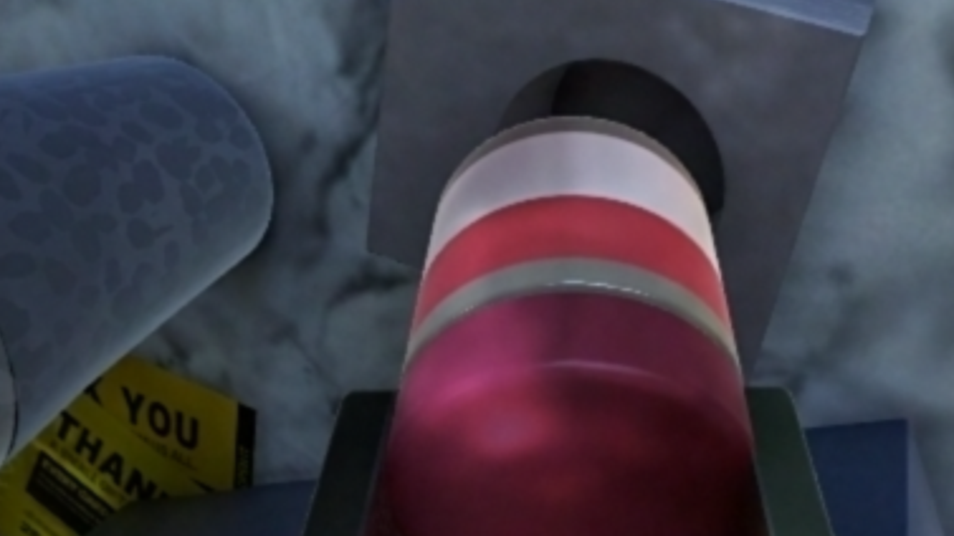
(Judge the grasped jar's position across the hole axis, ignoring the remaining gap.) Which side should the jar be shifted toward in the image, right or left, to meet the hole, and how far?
Left, 2 mm
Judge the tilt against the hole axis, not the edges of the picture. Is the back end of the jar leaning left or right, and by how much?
Right, 19°
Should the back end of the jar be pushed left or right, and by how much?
Left, 19°
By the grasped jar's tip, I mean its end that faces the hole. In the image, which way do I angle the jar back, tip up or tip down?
Tip down
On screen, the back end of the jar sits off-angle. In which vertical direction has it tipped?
Down
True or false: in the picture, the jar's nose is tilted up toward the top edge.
True
